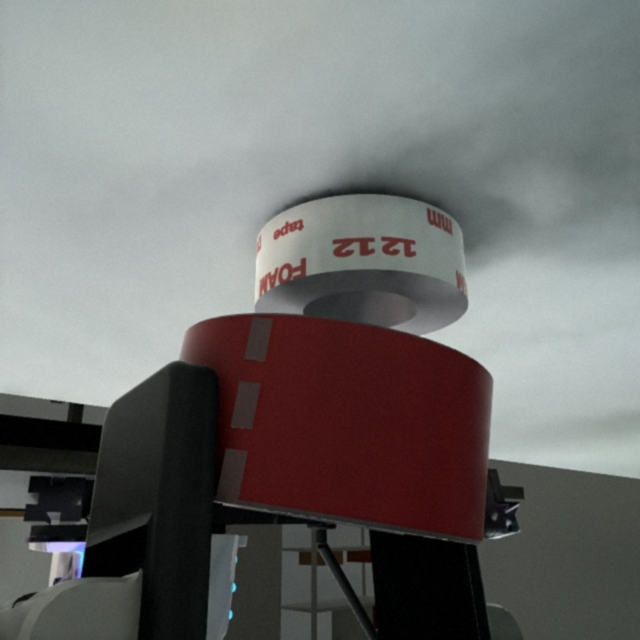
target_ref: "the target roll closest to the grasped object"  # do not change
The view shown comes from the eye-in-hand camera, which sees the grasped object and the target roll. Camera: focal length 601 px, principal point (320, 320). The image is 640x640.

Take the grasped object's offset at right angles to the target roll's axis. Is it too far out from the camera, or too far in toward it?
Too far in toward the camera, 22.1 mm.
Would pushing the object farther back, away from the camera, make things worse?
No
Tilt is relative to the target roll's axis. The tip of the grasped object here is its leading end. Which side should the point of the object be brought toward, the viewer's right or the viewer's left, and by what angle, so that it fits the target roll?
The viewer's left, 9.1°
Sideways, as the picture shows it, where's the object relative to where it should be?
Too far left
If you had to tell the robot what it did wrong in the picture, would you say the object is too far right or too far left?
I'd say it's too far left.
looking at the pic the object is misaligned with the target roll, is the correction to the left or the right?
to the right
